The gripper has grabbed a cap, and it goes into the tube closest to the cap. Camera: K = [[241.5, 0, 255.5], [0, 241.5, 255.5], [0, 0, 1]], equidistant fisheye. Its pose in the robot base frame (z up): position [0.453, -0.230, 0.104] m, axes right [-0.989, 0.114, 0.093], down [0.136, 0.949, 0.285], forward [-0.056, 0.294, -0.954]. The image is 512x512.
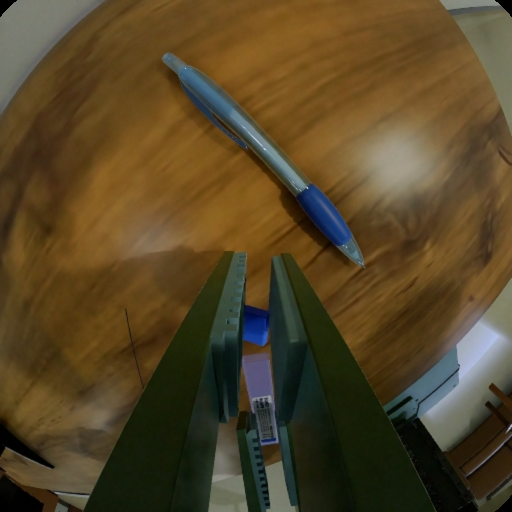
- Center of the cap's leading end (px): [254, 340]
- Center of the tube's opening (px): [255, 357]
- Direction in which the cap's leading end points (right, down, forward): [-0.03, 0.95, 0.30]
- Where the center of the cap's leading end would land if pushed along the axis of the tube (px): [256, 357]
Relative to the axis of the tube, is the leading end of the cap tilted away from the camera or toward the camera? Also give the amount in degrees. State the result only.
0°
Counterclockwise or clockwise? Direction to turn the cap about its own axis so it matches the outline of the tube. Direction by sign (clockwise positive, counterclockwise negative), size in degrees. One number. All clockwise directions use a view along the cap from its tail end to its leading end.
-33
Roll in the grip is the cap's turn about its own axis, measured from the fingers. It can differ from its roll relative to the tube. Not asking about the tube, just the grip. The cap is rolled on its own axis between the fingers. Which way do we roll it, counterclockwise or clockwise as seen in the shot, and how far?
Counterclockwise, 28°
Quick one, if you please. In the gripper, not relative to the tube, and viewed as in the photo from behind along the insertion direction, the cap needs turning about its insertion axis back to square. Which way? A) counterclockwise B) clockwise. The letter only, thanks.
A
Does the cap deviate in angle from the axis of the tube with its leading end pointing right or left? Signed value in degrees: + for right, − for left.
-8
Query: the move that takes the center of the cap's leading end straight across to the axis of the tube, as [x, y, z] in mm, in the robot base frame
[0.6, 0.0, -0.1]
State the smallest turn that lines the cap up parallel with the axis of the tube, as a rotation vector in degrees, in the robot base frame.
[0, 0, 8]
